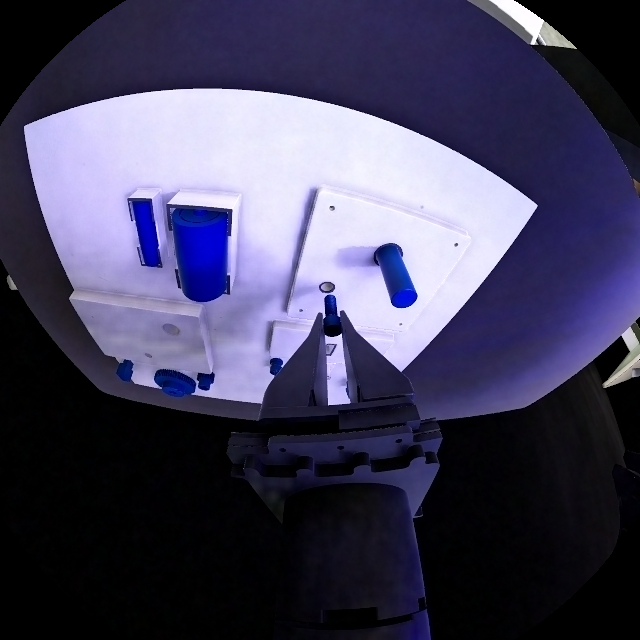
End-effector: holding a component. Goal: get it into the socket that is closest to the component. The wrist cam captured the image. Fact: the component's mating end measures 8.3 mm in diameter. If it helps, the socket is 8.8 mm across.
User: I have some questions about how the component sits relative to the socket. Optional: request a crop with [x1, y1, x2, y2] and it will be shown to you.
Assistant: [250, 260, 350, 360]
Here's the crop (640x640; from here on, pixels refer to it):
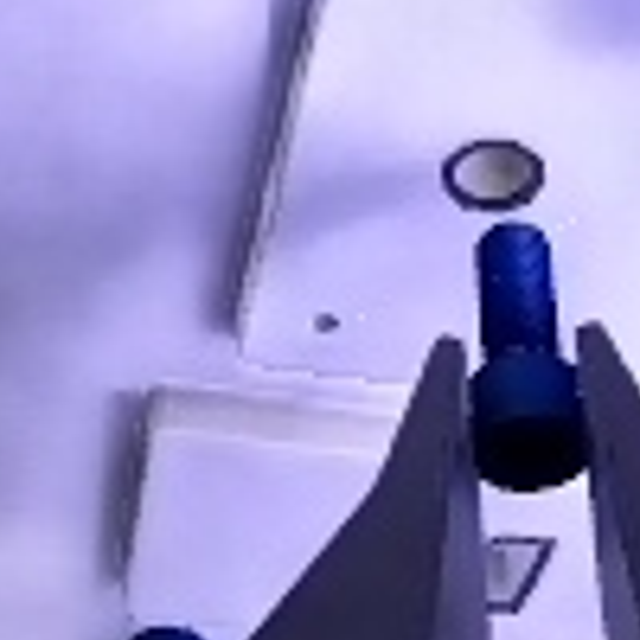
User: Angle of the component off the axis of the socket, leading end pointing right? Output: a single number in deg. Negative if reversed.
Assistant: -1
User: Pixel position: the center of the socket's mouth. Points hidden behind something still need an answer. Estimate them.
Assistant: x=493, y=176
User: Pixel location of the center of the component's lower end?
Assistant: x=512, y=246
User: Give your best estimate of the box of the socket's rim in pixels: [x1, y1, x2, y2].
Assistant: [455, 148, 532, 204]
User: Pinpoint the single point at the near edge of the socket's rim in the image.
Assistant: x=491, y=148
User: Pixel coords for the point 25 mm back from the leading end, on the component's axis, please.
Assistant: x=531, y=429
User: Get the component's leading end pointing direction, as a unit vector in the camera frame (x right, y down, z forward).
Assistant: [-0.05, -0.77, 0.64]
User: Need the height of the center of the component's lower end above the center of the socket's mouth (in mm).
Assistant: 12.3 mm
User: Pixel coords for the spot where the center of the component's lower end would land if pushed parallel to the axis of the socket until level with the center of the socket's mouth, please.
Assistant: x=505, y=168
